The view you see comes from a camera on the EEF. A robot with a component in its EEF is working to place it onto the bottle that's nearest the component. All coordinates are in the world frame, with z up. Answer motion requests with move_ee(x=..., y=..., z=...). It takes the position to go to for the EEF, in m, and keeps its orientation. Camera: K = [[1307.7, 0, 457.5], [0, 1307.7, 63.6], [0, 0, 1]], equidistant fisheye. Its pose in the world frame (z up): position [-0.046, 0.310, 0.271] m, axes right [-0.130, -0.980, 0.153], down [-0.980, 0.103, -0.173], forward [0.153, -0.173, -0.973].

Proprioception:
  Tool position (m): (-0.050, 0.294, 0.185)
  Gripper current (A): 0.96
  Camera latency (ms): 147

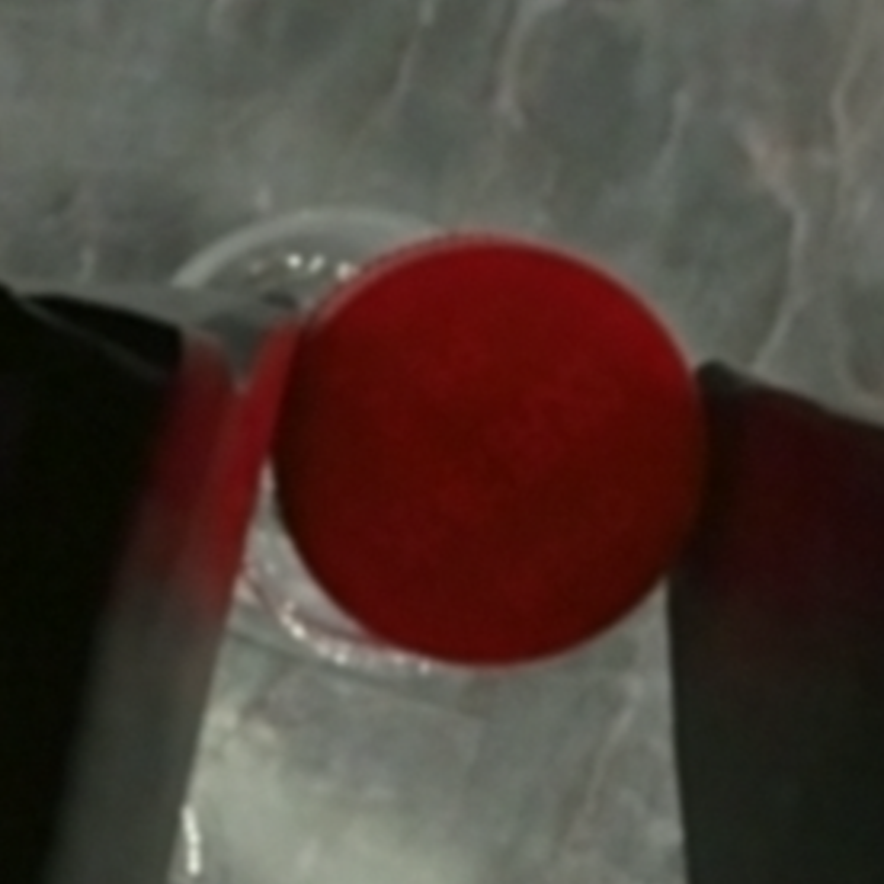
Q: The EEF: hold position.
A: move_ee(x=-0.050, y=0.294, z=0.185)
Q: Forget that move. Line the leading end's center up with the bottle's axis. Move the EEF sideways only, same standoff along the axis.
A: move_ee(x=-0.057, y=0.299, z=0.185)
